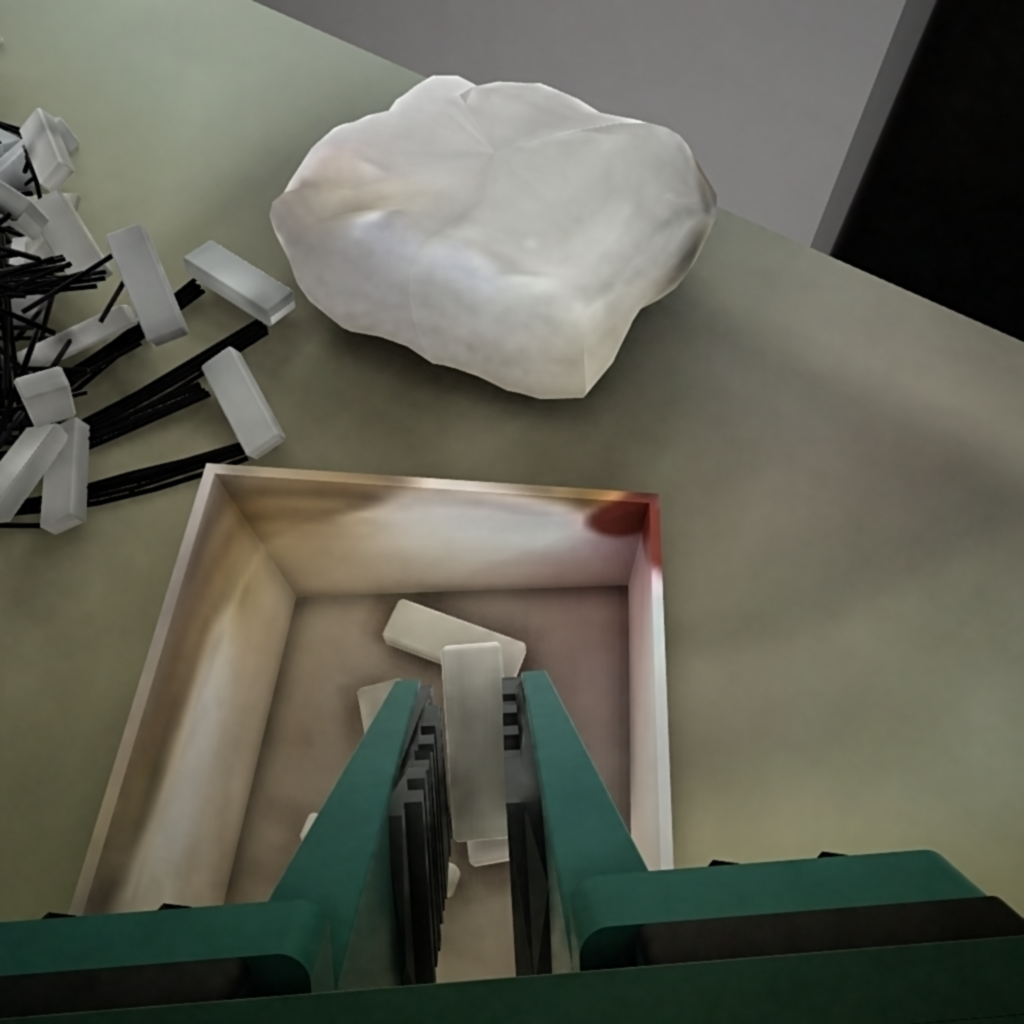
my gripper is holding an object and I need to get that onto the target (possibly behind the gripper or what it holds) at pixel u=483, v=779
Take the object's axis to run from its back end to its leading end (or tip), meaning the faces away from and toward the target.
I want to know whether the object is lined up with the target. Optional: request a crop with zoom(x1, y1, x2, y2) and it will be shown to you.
zoom(330, 570, 710, 950)
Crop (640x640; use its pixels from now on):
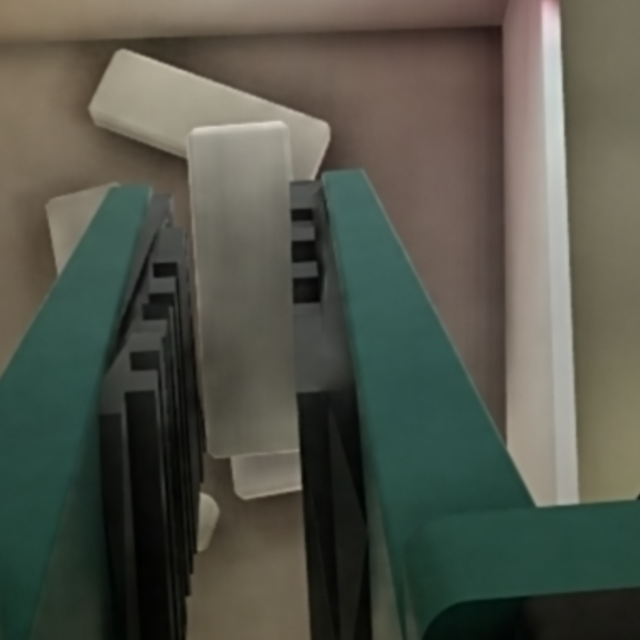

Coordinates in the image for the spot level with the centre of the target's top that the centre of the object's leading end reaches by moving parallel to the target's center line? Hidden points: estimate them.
[266, 345]

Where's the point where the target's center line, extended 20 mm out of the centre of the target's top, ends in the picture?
[249, 318]

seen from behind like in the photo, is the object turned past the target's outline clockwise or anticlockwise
clockwise

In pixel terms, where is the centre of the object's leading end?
[250, 280]

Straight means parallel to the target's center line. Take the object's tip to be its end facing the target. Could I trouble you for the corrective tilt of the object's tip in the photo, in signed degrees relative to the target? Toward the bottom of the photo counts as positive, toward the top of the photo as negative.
+22°

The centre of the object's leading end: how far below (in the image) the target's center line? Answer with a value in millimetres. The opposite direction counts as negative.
-0.9

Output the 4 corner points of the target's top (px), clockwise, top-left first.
[201, 233], [281, 220], [321, 482], [234, 497]

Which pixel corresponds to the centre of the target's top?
[259, 352]

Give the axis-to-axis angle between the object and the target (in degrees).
22

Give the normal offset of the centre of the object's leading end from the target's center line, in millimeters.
1.3
